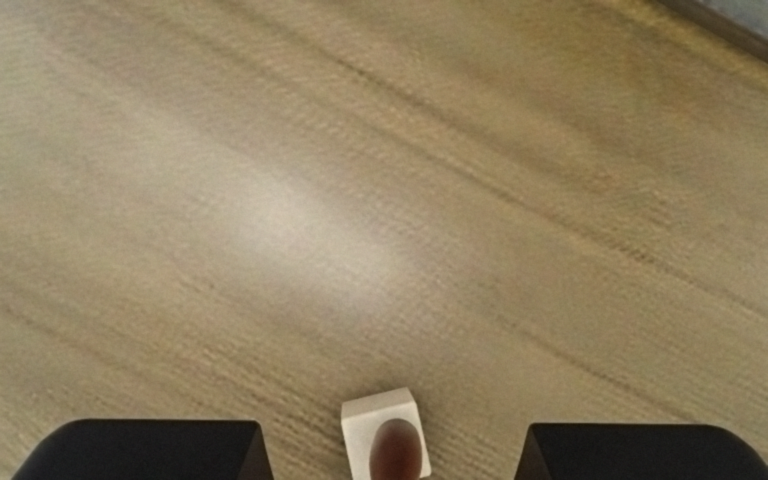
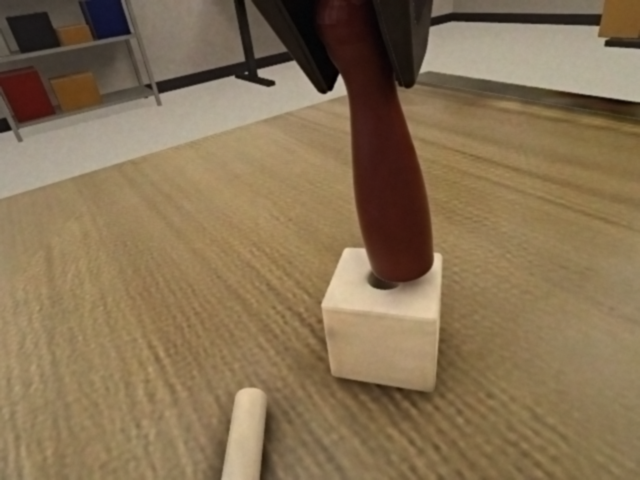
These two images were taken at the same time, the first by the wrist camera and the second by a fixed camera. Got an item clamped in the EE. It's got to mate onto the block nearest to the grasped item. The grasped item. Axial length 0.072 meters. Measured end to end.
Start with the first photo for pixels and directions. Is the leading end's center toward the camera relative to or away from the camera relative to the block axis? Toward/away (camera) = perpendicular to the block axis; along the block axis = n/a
toward

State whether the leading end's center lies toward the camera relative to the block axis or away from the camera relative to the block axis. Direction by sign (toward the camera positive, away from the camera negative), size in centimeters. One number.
0.25

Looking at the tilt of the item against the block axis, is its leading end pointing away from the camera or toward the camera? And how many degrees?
toward, 2 degrees

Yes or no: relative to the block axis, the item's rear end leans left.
yes

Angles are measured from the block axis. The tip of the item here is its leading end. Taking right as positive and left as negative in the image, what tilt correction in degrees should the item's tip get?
-6°
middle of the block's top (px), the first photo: x=386, y=447
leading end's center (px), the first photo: x=397, y=440
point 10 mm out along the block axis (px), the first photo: x=388, y=456
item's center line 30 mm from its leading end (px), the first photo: x=397, y=473
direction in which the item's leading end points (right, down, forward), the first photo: [0.03, 0.01, 1.00]
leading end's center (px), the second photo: x=402, y=264
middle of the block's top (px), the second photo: x=384, y=277
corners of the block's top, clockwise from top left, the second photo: x=344, y=245, x=443, y=251, x=436, y=318, x=319, y=306
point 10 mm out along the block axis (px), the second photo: x=383, y=247
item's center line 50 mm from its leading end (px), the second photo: x=374, y=82
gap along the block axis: 0.30 cm
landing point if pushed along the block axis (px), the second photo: x=402, y=272
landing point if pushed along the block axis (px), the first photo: x=396, y=438

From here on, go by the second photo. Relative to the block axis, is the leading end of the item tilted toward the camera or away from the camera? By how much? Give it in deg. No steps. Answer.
away, 1 degree

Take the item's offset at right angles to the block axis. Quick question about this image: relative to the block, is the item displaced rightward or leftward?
It's displaced rightward.

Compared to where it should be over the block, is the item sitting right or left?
right
